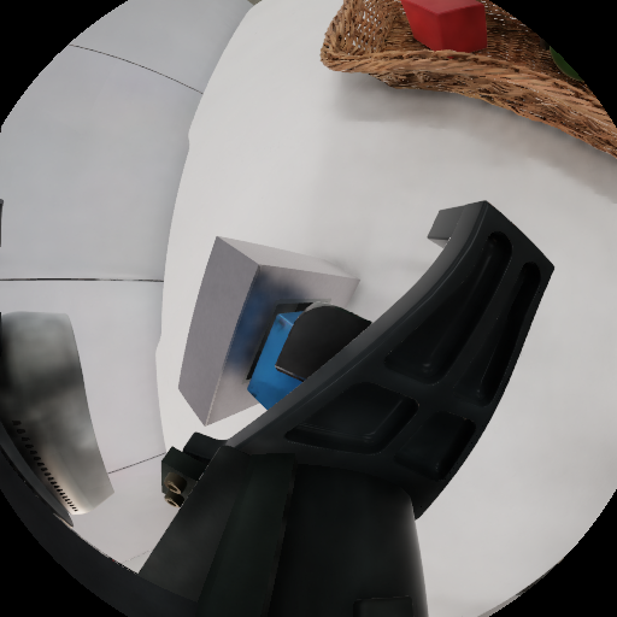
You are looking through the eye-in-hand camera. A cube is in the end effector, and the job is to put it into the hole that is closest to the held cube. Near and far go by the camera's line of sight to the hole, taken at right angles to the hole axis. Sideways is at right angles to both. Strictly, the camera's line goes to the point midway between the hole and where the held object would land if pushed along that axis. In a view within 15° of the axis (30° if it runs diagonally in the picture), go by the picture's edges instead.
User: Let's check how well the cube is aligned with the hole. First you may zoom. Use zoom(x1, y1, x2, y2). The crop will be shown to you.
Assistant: zoom(180, 260, 350, 430)
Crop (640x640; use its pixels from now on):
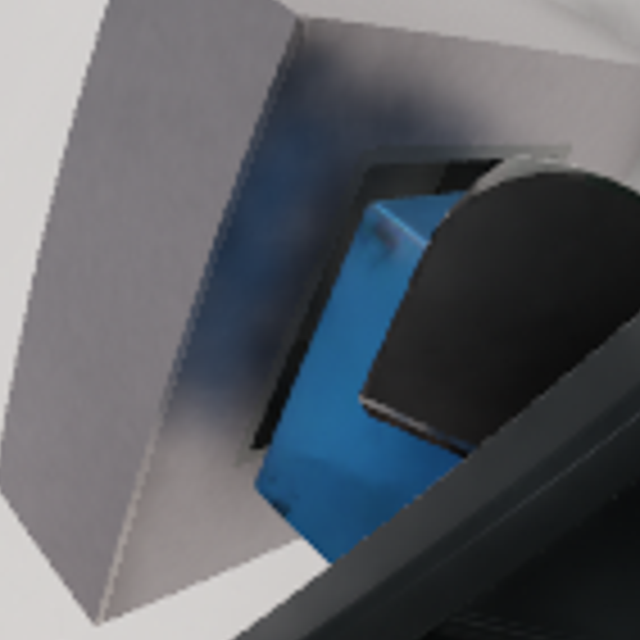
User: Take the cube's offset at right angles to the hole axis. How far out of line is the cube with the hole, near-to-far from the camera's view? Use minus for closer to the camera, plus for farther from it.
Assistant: -4.0 mm
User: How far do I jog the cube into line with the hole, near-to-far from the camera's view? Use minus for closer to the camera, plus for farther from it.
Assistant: +4.0 mm
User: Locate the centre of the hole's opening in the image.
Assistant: (413, 296)
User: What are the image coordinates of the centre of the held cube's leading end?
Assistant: (415, 326)
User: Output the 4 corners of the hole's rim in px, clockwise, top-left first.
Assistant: (367, 164), (560, 156), (444, 383), (248, 453)
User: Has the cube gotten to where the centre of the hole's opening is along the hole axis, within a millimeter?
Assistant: No
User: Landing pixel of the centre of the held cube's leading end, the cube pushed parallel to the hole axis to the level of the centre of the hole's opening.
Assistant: (391, 306)
